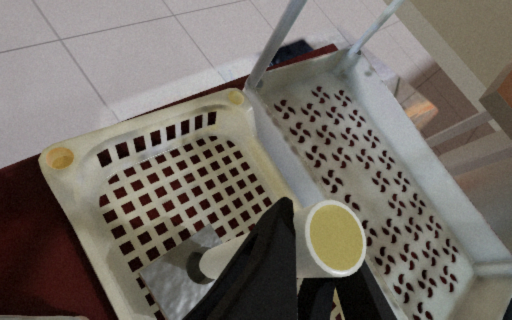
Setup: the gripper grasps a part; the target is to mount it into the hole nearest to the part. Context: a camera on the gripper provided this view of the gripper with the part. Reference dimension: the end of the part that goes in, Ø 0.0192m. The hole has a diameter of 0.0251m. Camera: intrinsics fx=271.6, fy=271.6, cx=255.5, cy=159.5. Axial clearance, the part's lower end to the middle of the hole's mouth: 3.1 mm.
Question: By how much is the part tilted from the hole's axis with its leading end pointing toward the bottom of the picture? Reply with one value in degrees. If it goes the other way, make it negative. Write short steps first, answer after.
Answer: Leading end at [209, 264]
50 mm back along its center line: [231, 259]
If it were straight, that would be at [230, 259]
The difference has a component of 0.5 px toward the bottom of the picture
At about 1.93 px/mm, that's 0.5 / 1.93 = 0.3 mm
Its back end leans asin(0.3 / 50) = 0° that way
=> 0
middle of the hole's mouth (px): [204, 265]
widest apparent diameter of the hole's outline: 38 px
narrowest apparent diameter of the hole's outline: 35 px
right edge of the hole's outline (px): [221, 265]
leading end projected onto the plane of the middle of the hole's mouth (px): [208, 264]
